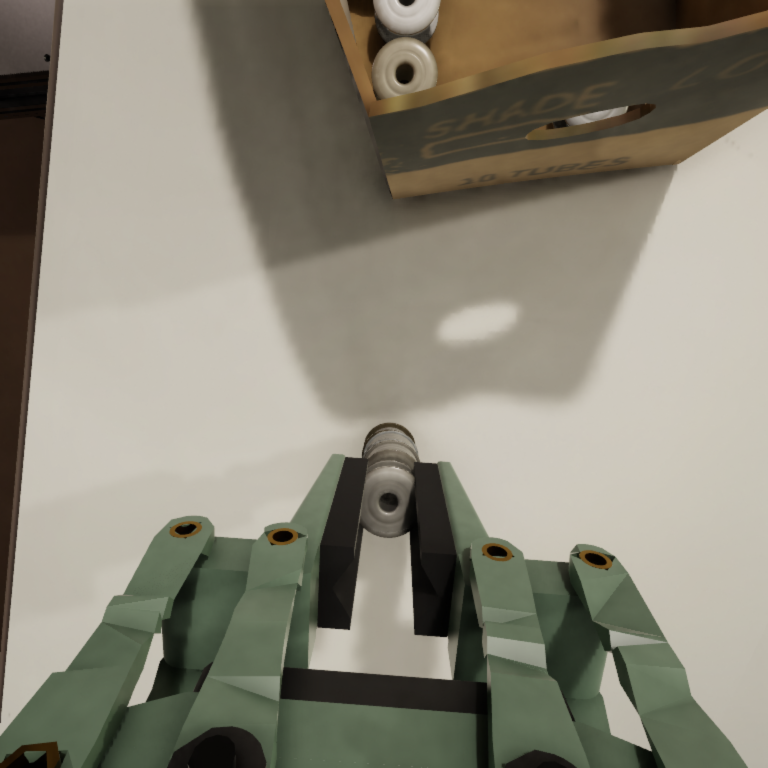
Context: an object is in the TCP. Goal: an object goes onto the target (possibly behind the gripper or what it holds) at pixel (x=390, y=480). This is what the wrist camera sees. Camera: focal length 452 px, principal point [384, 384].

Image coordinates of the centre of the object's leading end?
[388, 492]
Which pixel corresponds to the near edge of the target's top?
[392, 450]
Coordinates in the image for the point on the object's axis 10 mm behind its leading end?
[388, 501]
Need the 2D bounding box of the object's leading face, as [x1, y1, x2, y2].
[355, 459, 422, 525]
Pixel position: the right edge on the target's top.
[422, 482]
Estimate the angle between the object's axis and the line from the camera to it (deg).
14.7°
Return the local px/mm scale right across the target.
2.9
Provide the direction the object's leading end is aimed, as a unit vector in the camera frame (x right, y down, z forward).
[0.01, -0.02, 1.00]
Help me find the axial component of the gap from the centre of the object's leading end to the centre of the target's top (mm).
8.7 mm
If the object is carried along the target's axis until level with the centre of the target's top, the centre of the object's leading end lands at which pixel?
[389, 481]
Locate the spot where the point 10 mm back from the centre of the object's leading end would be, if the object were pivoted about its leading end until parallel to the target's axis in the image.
[387, 506]
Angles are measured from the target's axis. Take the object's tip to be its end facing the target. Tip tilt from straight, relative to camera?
10.1° away from the camera.
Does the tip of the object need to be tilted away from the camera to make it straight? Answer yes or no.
no
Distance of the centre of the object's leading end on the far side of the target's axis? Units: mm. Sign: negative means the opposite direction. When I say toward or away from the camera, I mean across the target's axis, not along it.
0.6
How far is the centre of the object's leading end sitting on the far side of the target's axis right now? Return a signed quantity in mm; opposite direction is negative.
0.6
